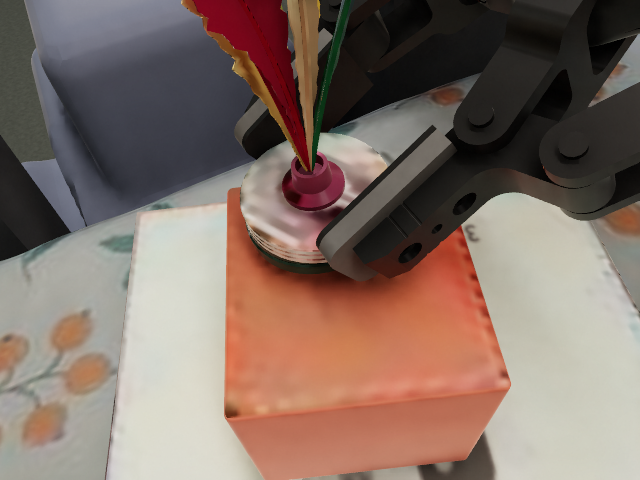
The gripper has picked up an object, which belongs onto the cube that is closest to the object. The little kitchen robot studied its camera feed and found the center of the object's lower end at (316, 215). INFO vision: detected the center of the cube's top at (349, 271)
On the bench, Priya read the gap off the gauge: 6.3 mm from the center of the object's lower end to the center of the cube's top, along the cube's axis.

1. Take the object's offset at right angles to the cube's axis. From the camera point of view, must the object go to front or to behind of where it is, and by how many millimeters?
To front, 15.5 mm
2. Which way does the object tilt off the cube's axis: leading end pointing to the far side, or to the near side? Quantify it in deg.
far side, 2°
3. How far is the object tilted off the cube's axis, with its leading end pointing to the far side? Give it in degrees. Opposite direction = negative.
+2
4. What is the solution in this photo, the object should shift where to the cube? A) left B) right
B
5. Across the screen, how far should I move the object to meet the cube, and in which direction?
7.8 mm to the right
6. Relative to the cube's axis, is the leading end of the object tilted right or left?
right
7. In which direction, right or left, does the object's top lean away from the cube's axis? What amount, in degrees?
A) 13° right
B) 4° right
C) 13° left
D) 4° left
D
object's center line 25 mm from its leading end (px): (303, 153)
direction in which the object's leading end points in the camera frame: [0.13, 0.56, 0.82]
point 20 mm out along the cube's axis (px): (347, 227)
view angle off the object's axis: 38°
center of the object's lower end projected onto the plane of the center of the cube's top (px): (318, 228)
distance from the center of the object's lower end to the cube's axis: 17.4 mm
